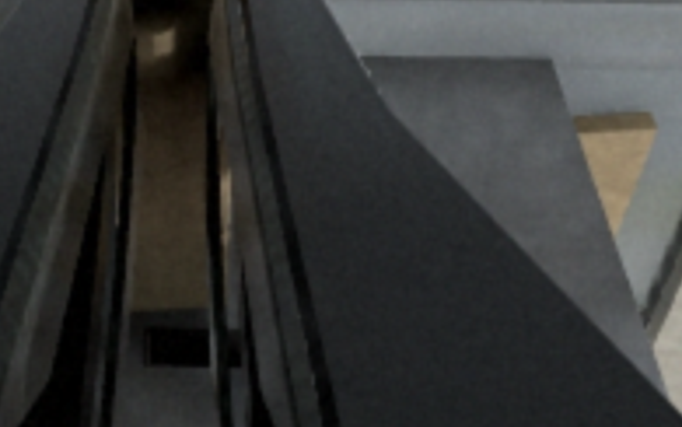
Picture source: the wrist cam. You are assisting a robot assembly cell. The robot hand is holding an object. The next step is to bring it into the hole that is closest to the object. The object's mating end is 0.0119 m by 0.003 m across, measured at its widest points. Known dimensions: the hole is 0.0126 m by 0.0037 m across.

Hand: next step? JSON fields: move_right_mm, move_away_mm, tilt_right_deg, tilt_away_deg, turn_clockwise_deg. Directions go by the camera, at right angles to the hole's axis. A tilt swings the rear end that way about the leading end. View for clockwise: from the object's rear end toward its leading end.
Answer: {"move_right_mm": 3.3, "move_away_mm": -3.6, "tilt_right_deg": 0, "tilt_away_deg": -10, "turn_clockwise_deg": 0}
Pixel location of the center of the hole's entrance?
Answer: (205, 347)
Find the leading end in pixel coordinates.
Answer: (174, 299)
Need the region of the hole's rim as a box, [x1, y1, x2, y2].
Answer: [147, 328, 265, 367]
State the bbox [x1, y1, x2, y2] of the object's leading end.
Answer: [121, 286, 227, 313]
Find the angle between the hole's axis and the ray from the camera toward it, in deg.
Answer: 26
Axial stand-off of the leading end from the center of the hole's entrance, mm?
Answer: 2.6 mm
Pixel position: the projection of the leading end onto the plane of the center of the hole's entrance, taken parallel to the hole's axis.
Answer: (174, 312)
